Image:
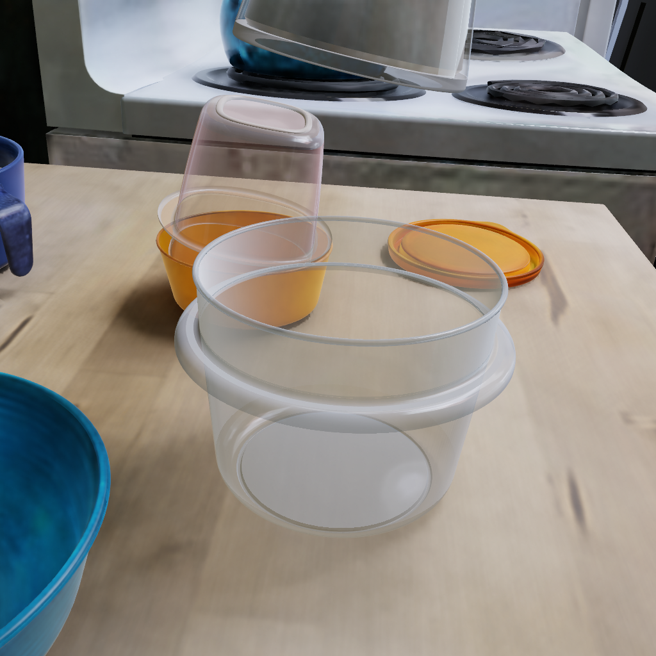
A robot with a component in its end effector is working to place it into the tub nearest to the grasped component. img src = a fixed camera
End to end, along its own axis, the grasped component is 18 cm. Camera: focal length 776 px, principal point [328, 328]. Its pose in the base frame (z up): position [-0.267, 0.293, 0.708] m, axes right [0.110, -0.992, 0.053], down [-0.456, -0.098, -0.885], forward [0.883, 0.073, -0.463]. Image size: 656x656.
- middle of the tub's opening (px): [350, 268]
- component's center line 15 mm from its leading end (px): [363, 2]
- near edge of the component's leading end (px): [349, 74]
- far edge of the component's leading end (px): [349, 53]
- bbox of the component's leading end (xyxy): [231, 33, 464, 93]
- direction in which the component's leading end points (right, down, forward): [-0.22, 0.89, 0.39]
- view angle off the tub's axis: 67 deg
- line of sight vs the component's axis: 85 deg
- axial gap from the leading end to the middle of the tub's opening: 51.9 mm
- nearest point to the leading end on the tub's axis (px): [364, 73]
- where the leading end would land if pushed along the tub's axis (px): [337, 247]
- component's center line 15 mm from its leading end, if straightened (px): [353, 0]

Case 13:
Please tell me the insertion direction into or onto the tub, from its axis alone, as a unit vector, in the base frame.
[0.00, 0.00, -1.00]

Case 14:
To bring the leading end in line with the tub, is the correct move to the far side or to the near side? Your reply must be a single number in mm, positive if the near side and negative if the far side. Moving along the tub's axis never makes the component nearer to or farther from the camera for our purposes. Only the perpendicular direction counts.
15.1

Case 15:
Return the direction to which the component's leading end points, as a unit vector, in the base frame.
[-0.08, 0.16, -0.98]

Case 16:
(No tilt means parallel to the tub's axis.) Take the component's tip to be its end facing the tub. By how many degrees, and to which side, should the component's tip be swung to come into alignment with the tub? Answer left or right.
10 degrees, right

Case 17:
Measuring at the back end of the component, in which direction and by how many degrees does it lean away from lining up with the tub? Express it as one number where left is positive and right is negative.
-10°

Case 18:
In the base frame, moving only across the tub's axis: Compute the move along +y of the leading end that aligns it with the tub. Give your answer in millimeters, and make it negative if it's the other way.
-4.9

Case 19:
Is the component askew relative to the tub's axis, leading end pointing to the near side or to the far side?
near side

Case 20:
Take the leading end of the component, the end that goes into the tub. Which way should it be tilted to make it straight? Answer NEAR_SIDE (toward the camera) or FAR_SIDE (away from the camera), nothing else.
FAR_SIDE

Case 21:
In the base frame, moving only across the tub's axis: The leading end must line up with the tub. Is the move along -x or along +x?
-x
